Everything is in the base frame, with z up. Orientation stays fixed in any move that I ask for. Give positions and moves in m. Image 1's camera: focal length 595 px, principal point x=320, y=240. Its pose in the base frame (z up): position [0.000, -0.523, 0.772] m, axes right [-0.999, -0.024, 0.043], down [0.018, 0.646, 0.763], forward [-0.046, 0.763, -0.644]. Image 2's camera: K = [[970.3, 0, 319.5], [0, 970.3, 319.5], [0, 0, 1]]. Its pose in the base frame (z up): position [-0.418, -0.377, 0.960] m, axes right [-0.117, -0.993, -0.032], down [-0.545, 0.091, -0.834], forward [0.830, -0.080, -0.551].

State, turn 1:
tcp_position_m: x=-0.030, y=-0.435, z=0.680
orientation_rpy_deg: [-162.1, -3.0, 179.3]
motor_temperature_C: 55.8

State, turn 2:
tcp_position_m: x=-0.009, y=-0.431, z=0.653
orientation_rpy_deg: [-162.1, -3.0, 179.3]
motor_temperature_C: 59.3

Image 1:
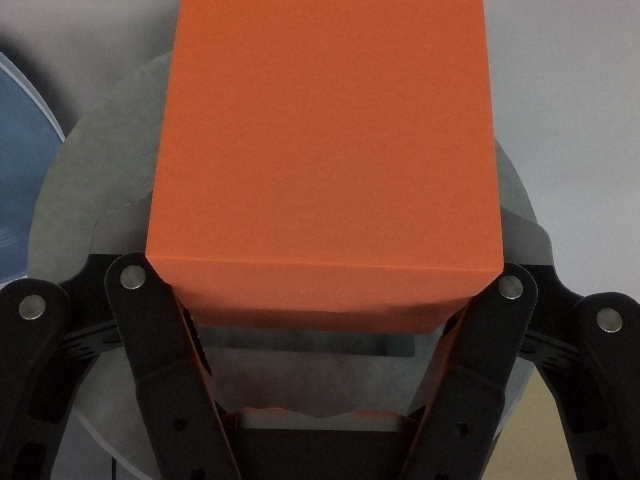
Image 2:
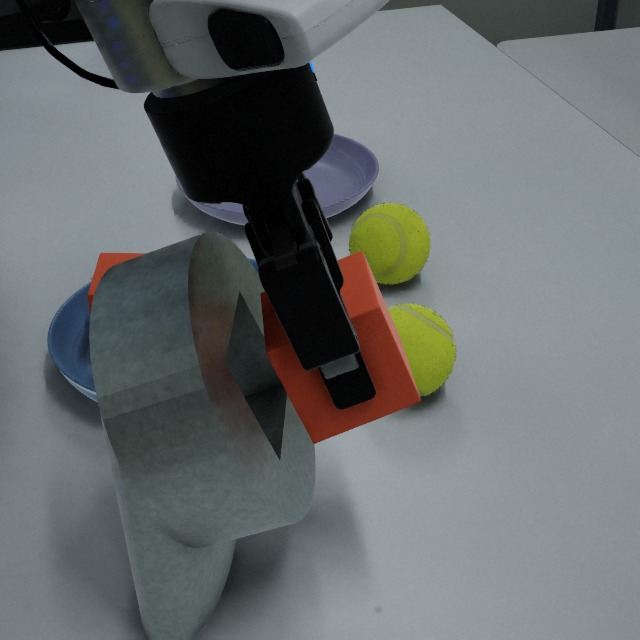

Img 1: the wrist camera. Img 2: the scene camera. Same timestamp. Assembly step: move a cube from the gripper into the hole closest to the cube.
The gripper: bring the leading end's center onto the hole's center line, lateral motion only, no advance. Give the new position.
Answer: x=-0.008, y=-0.431, z=0.653
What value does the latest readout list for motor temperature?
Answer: 59.3 C
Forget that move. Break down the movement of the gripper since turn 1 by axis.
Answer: x=0.021, y=0.004, z=-0.027
